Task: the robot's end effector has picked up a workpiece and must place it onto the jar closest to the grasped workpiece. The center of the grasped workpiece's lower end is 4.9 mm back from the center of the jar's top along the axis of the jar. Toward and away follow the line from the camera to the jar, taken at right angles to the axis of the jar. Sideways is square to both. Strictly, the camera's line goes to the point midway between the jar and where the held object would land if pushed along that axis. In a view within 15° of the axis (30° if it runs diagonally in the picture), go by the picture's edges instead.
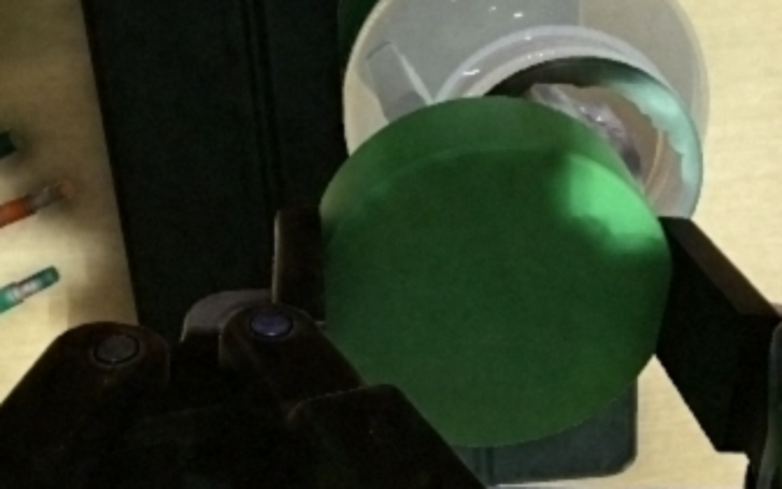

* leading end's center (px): x=477, y=248
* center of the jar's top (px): x=572, y=184
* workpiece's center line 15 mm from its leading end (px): x=491, y=295
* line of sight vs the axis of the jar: 27 degrees
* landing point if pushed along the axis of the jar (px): x=473, y=236
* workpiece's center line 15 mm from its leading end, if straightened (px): x=492, y=289
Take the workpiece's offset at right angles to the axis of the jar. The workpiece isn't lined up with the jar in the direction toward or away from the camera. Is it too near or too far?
Too far
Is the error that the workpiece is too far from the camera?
Yes
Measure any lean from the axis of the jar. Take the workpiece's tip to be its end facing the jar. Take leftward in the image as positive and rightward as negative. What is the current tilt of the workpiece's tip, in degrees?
-2°
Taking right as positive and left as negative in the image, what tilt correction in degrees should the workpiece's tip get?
-2°
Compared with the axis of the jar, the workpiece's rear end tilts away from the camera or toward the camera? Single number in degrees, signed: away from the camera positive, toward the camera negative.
+4
